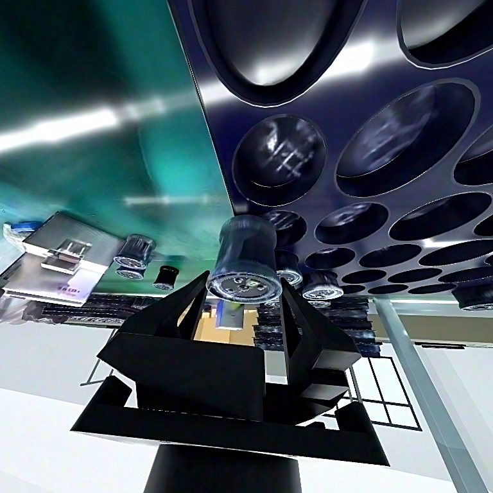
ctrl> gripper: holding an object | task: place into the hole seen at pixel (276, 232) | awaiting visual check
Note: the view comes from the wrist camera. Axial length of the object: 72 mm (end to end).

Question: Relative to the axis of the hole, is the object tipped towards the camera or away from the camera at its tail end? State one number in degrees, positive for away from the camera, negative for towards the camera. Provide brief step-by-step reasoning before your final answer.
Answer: If it were straight, the object would be seen about 51° from end-on
It's seen about 46° from end-on
Its tail end leans 51 - 46 = 5° towards the camera, so its leading end points away from the camera
Final answer: -5
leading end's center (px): (248, 236)
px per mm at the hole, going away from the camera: 0.5
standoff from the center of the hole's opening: 8.3 mm
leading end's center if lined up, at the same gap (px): (277, 237)
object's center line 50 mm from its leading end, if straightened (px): (245, 272)
